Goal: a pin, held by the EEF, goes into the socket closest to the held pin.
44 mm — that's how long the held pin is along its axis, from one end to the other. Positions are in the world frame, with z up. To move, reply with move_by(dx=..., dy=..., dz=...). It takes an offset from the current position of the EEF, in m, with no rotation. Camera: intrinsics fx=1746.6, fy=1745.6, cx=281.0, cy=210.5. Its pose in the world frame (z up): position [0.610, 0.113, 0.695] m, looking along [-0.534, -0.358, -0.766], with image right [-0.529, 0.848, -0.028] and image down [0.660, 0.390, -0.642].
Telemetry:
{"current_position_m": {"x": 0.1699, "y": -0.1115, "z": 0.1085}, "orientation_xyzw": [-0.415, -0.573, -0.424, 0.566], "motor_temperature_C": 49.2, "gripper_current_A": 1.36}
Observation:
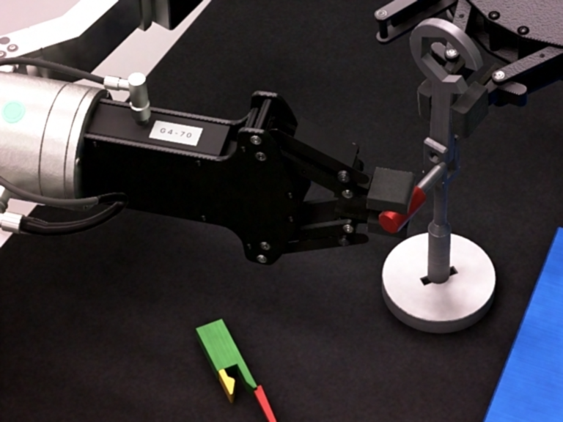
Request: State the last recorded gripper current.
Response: 1.36 A
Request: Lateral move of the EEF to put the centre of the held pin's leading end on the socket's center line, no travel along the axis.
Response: move_by(dx=-0.0012, dy=-0.0075, dz=-0.0020)
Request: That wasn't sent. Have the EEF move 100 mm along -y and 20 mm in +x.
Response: move_by(dx=0.0200, dy=-0.1000, dz=0.0000)
